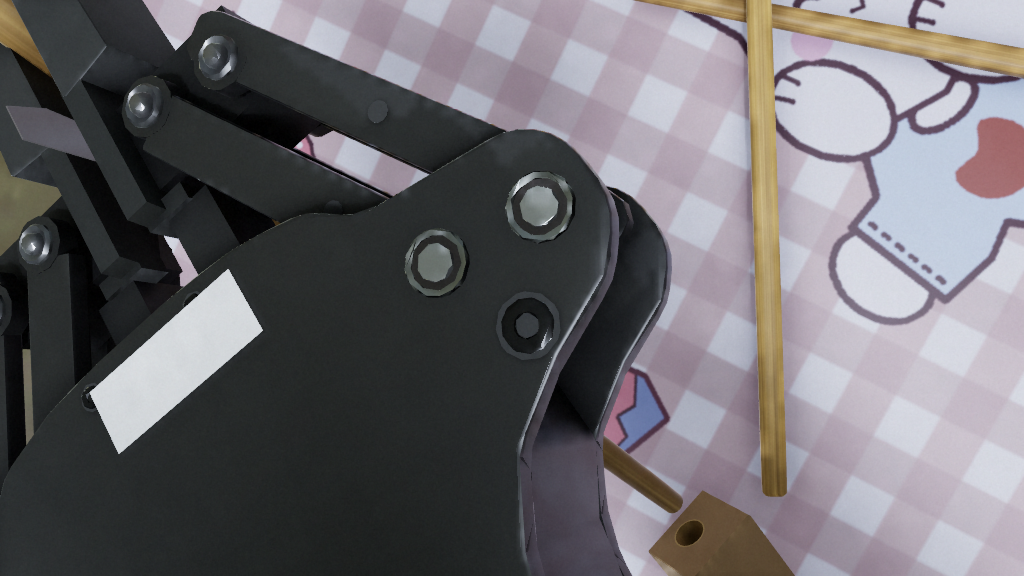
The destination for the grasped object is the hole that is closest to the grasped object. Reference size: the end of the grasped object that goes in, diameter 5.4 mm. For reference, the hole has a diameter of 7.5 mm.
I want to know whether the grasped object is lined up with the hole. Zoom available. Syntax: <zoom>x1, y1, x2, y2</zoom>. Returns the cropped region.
<zoom>590, 376, 790, 576</zoom>
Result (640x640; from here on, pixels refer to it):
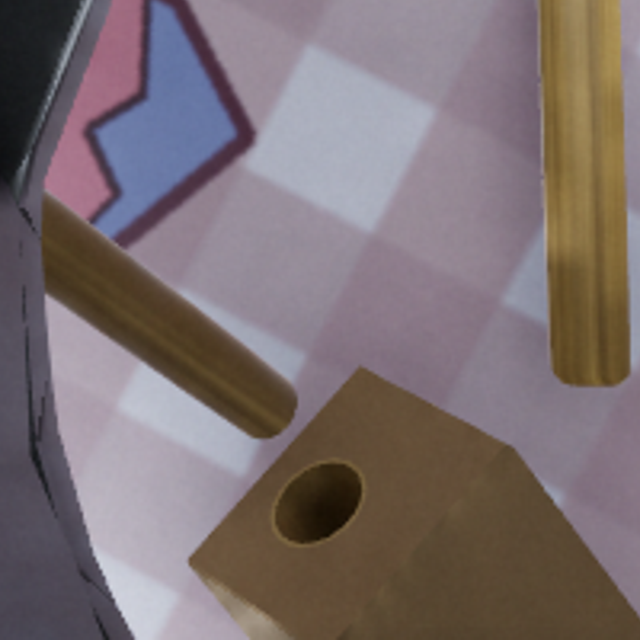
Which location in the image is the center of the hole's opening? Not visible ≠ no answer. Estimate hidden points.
(318, 502)
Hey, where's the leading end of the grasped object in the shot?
(273, 411)
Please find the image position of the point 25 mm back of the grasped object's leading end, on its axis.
(89, 274)
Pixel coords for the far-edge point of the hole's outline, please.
(297, 476)
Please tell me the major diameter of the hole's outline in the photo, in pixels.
97 px
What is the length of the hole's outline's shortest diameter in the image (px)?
67 px
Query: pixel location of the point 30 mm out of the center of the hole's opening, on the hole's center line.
(115, 246)
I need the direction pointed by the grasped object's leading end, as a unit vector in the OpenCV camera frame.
[0.61, 0.52, 0.60]
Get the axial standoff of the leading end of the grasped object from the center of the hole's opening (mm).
15.1 mm
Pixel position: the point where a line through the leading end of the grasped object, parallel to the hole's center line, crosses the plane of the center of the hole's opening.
(374, 540)
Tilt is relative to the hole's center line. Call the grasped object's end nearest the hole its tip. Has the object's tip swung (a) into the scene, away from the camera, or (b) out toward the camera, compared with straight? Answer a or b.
a
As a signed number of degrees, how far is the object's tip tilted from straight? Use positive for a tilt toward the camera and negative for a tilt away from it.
-15.5°
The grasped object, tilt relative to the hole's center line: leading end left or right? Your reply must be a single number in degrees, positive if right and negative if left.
9.5
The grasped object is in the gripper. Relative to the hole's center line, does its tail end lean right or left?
left
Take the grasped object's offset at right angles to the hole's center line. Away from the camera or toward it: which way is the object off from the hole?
toward
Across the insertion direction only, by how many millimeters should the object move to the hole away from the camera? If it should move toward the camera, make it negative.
+7.0 mm
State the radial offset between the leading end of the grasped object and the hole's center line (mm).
7.2 mm
